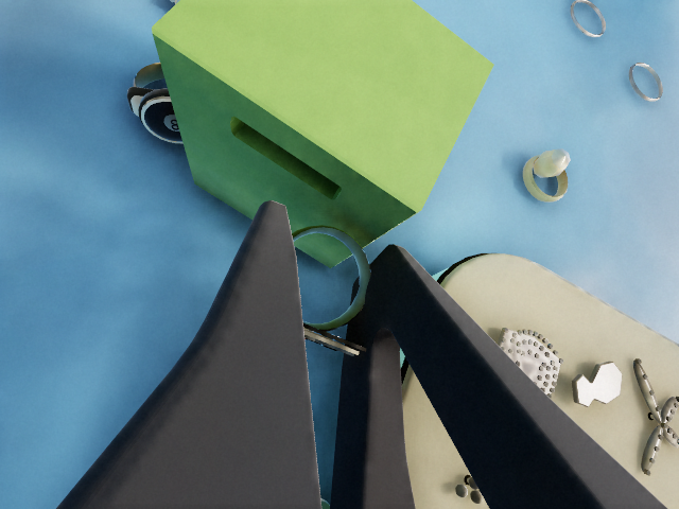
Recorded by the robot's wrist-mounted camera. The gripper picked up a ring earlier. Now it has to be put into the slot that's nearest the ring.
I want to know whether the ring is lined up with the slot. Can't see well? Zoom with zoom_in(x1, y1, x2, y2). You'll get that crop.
zoom_in(120, 90, 480, 450)
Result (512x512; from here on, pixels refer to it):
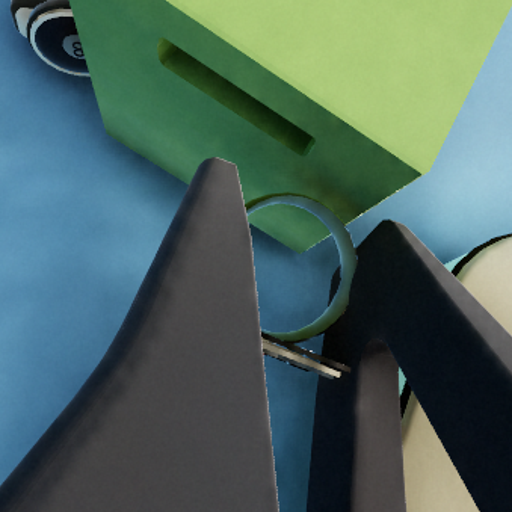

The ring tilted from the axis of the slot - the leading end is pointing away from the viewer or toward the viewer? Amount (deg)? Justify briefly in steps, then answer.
Leading end at x=313, y=200
10 mm back along its center line: x=286, y=268
If it were straight, that would be at x=277, y=262
The difference has a component of 1.8 px away from the viewer
At about 2.09 px/mm, that's 1.8 / 2.09 = 0.9 mm
Its rear end leans asin(0.9 / 10) = 5° that way, so its leading end points toward the viewer
Final answer: Toward, 5 degrees

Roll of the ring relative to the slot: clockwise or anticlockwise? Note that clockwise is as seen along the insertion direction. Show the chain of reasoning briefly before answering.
Across its leading end, its midline runs from x=281, y=183 to x=344, y=216
Matched to the slot, that would run from x=280, y=184 to x=346, y=215
So it's rolled about 8° clockwise
Final answer: Clockwise

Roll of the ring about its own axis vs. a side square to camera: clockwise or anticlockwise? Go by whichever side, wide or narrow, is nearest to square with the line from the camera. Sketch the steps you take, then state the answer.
Across its leading end, its midline runs from x=281, y=183 to x=344, y=216
Square to the camera, that would run from x=279, y=186 to x=348, y=214
So it's rolled about 17° clockwise
Final answer: Clockwise

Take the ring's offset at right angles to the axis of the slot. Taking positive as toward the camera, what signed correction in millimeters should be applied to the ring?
+9.2 mm

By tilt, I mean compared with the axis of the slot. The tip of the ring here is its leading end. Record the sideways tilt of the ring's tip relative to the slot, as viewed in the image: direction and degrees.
Left, 8°

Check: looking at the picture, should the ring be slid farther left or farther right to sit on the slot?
Farther left

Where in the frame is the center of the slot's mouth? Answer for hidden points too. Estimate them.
x=236, y=100

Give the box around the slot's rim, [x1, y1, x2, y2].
[156, 32, 319, 159]

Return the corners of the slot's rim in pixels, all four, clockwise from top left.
x=156, y=32, x=319, y=141, x=306, y=159, x=157, y=62

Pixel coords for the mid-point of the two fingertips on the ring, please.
x=290, y=223

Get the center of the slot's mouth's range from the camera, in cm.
5.8 cm

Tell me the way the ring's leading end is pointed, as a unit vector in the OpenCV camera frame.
[0.37, -0.91, 0.22]

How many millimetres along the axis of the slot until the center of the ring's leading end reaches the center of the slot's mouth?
1.3 mm

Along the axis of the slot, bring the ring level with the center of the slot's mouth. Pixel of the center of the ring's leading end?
x=318, y=192

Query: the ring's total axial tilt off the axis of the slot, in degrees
10 degrees
